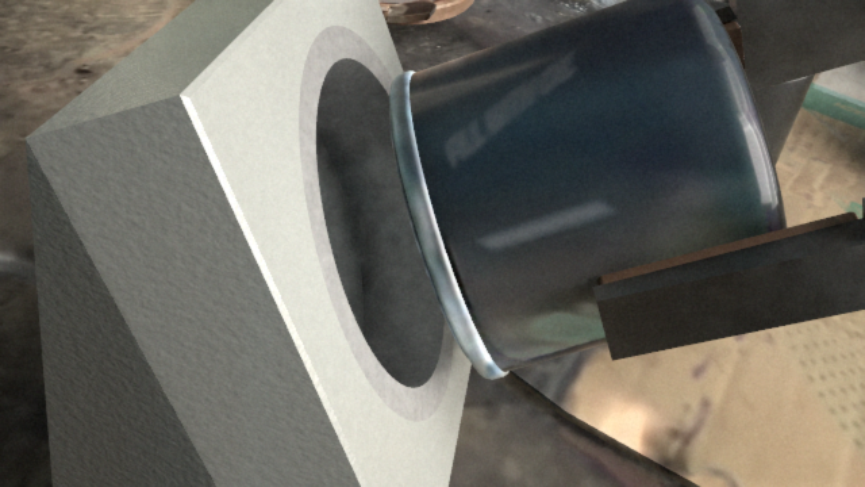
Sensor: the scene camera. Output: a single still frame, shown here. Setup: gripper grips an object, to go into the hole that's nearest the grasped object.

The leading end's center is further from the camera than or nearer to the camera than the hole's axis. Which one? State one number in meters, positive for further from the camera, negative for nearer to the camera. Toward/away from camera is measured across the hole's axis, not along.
0.0113
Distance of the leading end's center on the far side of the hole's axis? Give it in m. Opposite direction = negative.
0.0113
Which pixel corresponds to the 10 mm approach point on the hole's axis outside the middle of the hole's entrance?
(434, 211)
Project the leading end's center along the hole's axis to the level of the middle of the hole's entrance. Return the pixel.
(408, 236)
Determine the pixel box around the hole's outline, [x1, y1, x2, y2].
[316, 59, 444, 387]
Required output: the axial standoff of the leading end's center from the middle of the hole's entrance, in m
0.0073 m
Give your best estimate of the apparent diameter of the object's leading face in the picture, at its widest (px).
313 px
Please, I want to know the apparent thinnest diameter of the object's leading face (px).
53 px
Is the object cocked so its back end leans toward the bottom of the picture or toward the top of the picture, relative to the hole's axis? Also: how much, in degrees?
up, 5°
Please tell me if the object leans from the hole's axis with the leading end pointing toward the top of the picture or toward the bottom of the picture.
down
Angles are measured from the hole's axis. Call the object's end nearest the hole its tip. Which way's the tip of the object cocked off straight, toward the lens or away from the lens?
Toward
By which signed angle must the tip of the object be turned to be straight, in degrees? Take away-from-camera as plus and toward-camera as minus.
+6°
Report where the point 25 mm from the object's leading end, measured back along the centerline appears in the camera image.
(552, 194)
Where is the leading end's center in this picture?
(440, 229)
